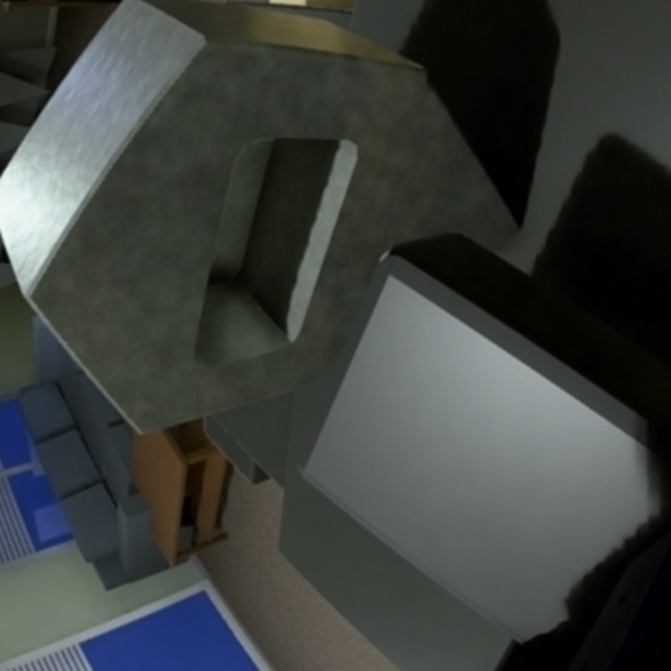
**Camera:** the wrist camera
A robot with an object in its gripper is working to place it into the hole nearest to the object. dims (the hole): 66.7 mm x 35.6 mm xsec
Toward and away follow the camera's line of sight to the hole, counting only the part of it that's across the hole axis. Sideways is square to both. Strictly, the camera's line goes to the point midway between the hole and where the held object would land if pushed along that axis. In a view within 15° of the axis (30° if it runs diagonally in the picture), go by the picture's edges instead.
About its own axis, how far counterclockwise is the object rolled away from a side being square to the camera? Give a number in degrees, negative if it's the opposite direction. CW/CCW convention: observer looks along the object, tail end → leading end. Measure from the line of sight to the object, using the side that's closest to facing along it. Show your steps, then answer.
Across its leading end, its midline runs from (325,440) to (416,234)
Square to the camera, that would run from (290,453) to (441,243)
So it's rolled about 33° counterclockwise
Answer: 33
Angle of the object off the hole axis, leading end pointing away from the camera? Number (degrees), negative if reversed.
-10
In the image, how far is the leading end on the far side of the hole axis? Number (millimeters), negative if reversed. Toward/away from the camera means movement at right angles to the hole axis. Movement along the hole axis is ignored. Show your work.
Leading end at (365,348), hole at (271,259)
Gap along the axis ≈ 32.2 mm
Pushed straight in, it lands at (291,273)
Its miss has a component of 23.9 px farther from the camera
Scale that way ≈ 2.48 px/mm
Offset = 23.9 / 2.48 = 9.6 mm
Answer: 9.6
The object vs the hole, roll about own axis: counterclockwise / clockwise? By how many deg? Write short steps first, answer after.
Across its leading end, its midline runs from (325,440) to (416,234)
Matched to the hole, that would run from (330,436) to (410,236)
So it's rolled about 5° clockwise
Answer: 5 degrees clockwise
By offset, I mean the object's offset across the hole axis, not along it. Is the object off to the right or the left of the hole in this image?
The right
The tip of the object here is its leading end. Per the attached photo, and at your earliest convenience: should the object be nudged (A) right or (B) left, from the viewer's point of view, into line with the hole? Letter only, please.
B
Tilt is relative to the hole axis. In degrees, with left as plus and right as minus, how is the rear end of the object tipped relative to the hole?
-9°
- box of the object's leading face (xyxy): [288, 226, 447, 464]
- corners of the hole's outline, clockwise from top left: (240,137), (363,140), (295,345), (190,371)
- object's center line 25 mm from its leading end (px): (451,409)
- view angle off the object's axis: 71 degrees
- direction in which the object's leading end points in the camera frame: [-0.77, -0.54, 0.33]
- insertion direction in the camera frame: [-0.62, -0.60, 0.50]
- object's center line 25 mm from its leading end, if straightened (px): (436,419)
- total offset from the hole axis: 9.7 mm
